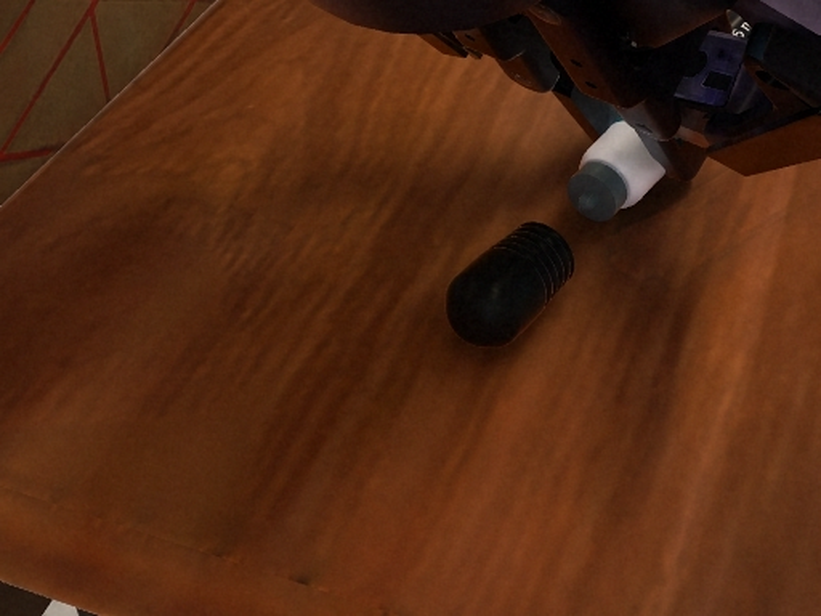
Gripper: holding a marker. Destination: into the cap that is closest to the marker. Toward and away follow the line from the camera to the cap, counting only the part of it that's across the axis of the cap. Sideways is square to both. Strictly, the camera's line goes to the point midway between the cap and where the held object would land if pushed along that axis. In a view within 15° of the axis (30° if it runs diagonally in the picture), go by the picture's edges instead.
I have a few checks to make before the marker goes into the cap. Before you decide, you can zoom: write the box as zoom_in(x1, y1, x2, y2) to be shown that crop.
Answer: zoom_in(430, 80, 690, 340)
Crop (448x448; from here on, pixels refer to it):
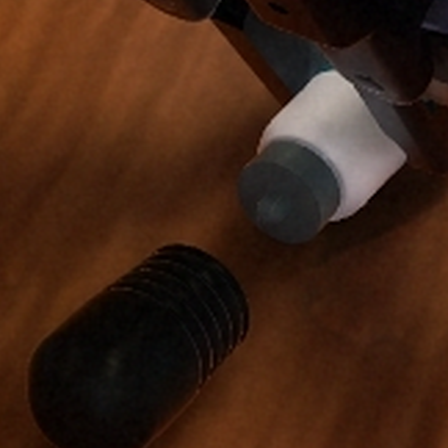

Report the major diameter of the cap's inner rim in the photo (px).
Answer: 115 px

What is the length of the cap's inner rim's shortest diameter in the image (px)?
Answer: 78 px

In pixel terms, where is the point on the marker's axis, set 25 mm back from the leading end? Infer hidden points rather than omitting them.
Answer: (361, 116)

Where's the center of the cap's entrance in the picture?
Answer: (196, 298)

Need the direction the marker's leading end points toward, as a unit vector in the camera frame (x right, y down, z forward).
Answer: [-0.61, 0.60, -0.53]

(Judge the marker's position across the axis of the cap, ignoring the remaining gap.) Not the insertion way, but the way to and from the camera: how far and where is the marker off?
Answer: 1.9 mm too far from the camera

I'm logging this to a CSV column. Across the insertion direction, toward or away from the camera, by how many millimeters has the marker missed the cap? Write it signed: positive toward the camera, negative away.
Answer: -1.9

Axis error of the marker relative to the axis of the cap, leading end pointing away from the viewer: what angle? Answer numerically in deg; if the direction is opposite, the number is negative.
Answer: 4.9

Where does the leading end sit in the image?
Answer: (263, 218)

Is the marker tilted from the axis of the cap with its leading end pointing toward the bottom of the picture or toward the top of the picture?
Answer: Down

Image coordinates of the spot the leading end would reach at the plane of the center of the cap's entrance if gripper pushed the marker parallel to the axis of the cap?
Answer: (178, 296)
